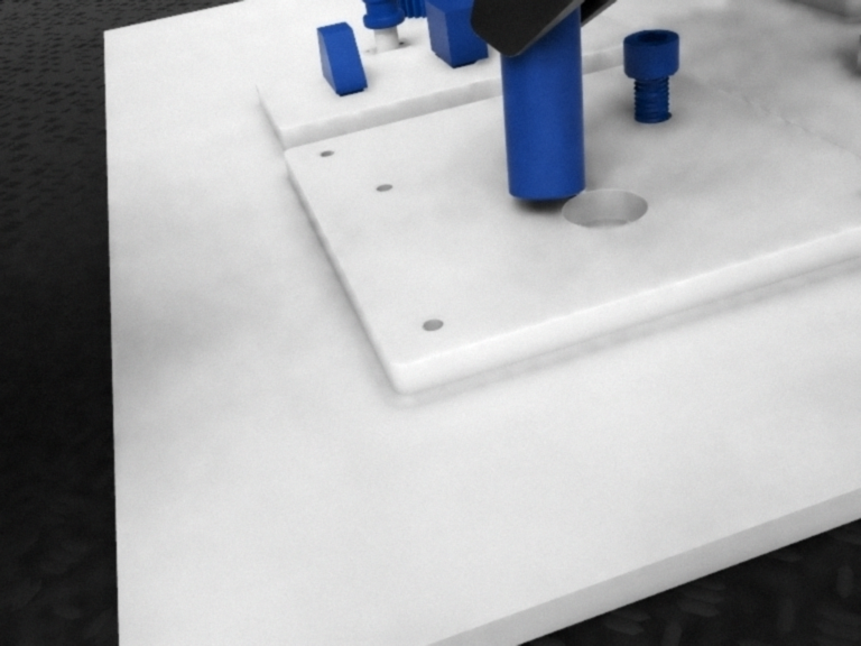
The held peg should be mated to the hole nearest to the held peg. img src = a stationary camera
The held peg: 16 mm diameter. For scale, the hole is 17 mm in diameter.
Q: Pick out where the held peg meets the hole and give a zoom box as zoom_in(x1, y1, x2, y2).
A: zoom_in(410, 0, 760, 350)
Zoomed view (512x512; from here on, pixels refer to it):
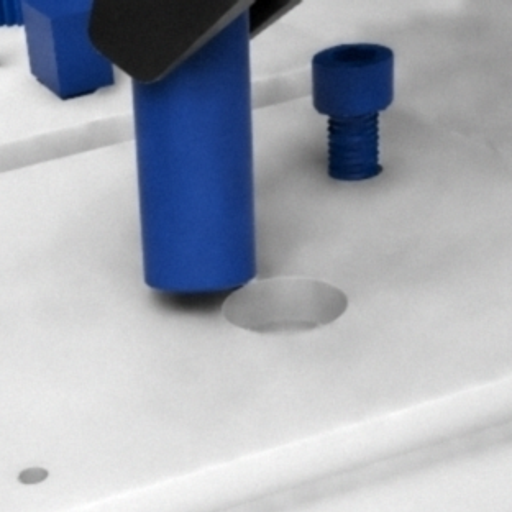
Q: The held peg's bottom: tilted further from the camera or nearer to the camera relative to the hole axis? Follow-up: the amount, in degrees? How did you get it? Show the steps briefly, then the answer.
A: If it were straight, the held peg would be seen about 64° from end-on
It's seen about 77° from end-on
Its top leans 77 - 64 = 13° further from the camera, so its bottom points nearer to the camera
Answer: Nearer, 13°
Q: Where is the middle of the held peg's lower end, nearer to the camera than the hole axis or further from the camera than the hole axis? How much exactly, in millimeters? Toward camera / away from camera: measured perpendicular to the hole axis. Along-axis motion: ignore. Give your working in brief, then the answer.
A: Bottom at (200, 279), hole at (284, 303)
Gap along the axis ≈ 3.5 mm
Pushed straight in, it lands at (202, 301)
Its miss has a component of 8.3 px further from the camera
Scale that way ≈ 3.17 px/mm
Offset = 8.3 / 3.17 = 2.6 mm
Answer: Further, 2.6 mm
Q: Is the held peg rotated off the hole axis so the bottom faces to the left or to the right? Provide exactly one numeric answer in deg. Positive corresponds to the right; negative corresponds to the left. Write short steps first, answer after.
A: Bottom at (200, 279)
20 mm back along its center line: (193, 136)
If it were straight, that would be at (189, 144)
The difference has a component of 3.2 px to the right
At about 7.44 px/mm, that's 3.2 / 7.44 = 0.4 mm
Its top leans asin(0.4 / 20) = 1° that way, so its bottom points to the left
Answer: -1
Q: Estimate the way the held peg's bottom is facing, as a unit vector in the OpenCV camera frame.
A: [0.09, 0.93, 0.35]
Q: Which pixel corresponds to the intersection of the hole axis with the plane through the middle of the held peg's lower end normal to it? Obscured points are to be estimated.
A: (283, 281)
